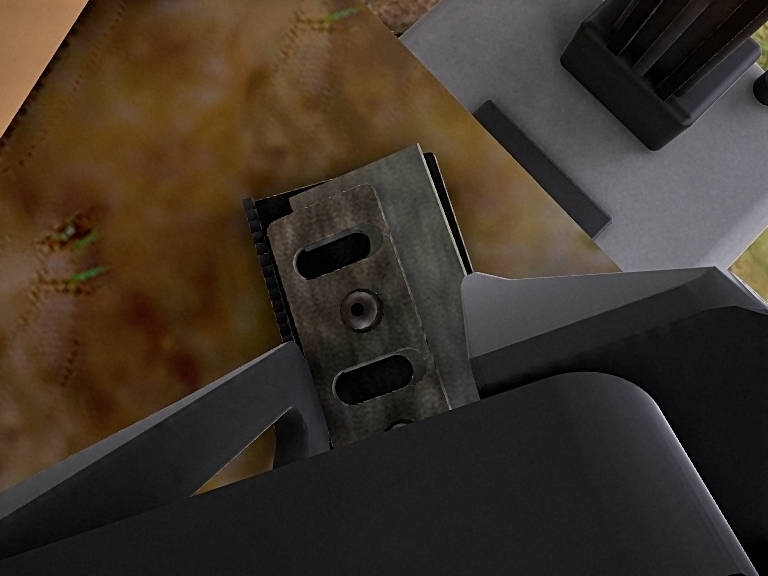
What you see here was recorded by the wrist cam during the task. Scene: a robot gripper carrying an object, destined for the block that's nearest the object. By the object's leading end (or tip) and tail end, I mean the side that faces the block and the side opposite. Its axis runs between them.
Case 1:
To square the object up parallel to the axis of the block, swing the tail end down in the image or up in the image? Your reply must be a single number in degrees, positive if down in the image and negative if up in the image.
-1.4
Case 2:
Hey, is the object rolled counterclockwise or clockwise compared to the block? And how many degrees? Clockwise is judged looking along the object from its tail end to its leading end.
counterclockwise, 0.4°
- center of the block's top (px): (400, 371)
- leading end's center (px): (405, 369)
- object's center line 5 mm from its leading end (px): (400, 369)
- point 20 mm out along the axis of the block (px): (408, 368)
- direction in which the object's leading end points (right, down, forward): [0.25, 0.12, 0.96]
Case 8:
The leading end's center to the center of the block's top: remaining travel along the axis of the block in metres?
Unclear when looking along the axis: about 0.0060 to 0.0210 m. A side view would settle it.
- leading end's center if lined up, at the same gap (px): (403, 370)
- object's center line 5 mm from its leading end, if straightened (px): (407, 368)
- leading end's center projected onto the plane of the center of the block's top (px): (402, 370)
